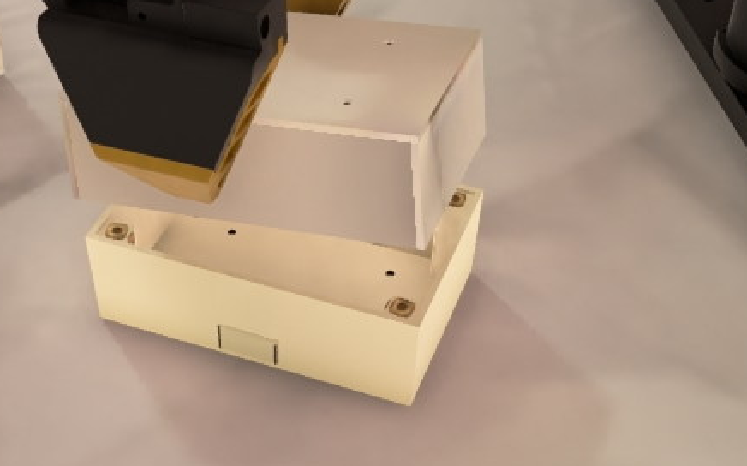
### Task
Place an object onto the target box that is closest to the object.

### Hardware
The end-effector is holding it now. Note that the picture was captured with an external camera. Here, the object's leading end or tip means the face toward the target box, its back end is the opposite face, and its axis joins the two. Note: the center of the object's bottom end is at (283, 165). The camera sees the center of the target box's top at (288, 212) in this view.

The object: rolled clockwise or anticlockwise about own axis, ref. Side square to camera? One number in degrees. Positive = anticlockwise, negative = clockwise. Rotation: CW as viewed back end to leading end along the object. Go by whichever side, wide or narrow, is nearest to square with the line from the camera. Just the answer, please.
-24
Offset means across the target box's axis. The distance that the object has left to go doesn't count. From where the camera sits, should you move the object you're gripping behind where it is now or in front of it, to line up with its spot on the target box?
Behind
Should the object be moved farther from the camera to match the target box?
Yes
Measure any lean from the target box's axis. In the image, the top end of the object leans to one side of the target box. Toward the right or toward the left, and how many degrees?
Toward the left, 4°
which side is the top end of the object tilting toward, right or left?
left
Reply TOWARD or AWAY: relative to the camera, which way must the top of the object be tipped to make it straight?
TOWARD
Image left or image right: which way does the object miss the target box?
Image left
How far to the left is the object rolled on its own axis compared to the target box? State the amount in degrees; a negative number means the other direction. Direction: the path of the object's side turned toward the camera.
-1
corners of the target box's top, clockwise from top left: (176, 115), (484, 189), (419, 328), (84, 237)
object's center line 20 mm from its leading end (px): (278, 107)
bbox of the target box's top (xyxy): [84, 115, 484, 328]
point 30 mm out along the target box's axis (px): (286, 138)
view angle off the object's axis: 60°
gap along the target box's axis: 21.9 mm
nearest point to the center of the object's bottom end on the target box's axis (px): (287, 159)
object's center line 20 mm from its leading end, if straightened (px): (282, 112)
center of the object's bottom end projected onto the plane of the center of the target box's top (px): (284, 219)
